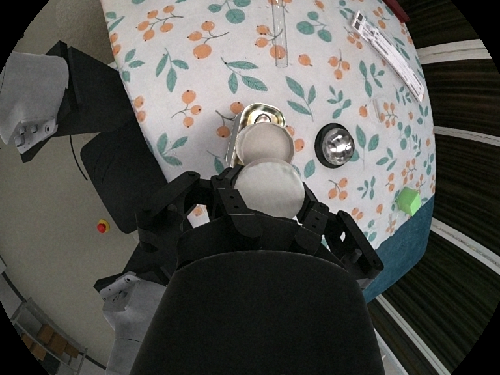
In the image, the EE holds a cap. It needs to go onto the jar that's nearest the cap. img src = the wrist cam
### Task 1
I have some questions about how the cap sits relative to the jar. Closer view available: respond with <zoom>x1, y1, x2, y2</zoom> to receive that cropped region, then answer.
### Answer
<zoom>170, 80, 350, 260</zoom>
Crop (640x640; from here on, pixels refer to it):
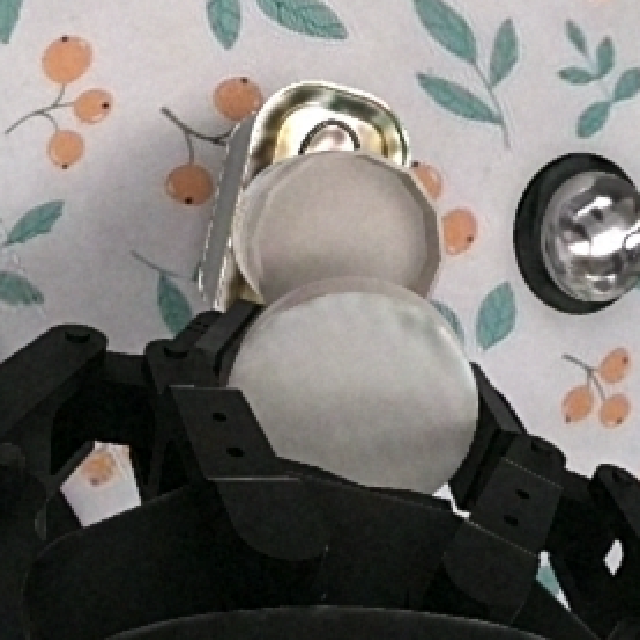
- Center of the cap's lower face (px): [350, 393]
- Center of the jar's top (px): [353, 249]
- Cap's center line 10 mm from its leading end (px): [351, 412]
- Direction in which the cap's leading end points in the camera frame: [0.07, -0.38, 0.92]
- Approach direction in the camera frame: [-0.17, -0.29, 0.94]
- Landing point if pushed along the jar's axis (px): [335, 376]
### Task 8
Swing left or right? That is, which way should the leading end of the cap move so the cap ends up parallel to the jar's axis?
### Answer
Left
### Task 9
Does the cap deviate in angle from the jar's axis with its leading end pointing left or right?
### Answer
Right
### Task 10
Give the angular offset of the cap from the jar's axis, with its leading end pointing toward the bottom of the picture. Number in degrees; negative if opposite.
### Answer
-5
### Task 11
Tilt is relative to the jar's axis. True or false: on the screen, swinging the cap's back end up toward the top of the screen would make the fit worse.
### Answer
False
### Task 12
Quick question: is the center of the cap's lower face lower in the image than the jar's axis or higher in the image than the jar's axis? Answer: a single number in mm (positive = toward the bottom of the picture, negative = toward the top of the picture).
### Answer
31.2
